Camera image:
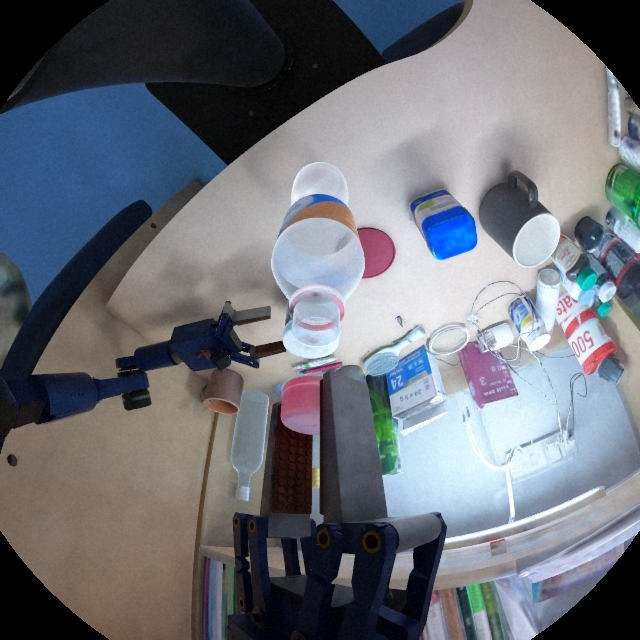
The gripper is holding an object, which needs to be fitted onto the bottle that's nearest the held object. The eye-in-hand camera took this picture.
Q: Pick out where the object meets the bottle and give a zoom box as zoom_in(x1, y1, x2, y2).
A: zoom_in(240, 270, 420, 450)
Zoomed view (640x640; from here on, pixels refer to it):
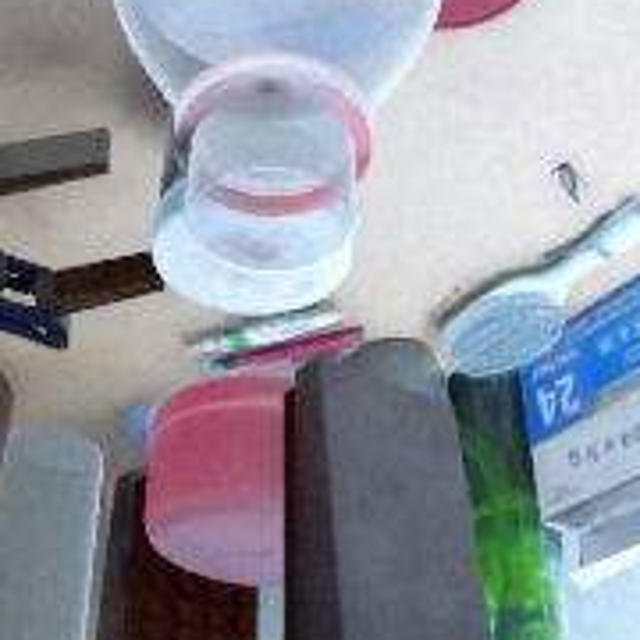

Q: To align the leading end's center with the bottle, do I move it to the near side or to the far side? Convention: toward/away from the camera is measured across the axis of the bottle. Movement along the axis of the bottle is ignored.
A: near side

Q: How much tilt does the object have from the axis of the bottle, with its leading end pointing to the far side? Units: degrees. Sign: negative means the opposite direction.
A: +1

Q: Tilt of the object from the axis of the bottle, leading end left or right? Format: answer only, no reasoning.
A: right

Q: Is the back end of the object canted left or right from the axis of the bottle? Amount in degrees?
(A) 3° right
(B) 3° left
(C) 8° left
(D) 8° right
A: B
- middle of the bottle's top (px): (271, 222)
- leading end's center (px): (272, 435)
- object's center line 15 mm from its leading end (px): (265, 539)
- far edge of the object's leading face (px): (271, 484)
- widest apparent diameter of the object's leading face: 239 px
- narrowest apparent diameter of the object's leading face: 112 px
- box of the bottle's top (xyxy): [184, 163, 358, 274]
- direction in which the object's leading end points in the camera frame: [0.05, -0.72, 0.69]
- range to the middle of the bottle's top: 14.1 cm
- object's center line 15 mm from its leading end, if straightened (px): (271, 539)
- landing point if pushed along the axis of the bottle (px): (276, 241)
